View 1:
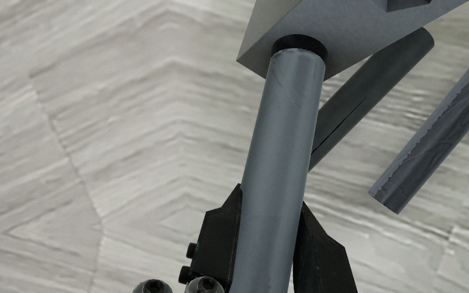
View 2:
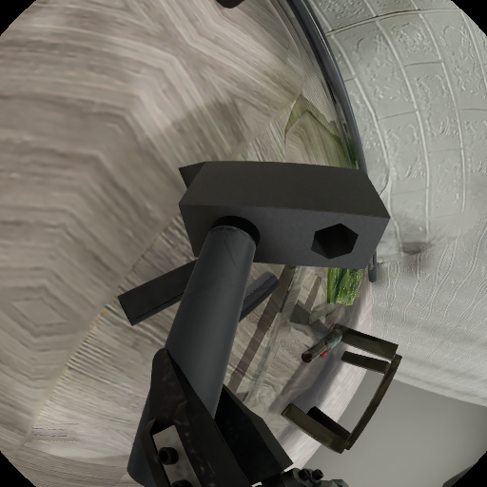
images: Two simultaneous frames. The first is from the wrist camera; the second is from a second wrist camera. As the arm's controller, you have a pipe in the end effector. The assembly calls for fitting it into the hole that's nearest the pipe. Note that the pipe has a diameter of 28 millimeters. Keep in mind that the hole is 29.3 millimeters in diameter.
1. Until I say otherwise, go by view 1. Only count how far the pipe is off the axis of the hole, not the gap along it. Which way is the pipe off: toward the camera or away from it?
Away from the camera, 1.6 mm.
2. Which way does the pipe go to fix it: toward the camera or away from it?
Toward the camera, 1.6 mm.
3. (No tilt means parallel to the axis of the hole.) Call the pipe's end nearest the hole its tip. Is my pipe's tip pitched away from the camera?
No.
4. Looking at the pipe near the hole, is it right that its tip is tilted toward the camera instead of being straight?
Yes
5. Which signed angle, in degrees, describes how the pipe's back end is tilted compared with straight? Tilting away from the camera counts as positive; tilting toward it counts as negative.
+5°
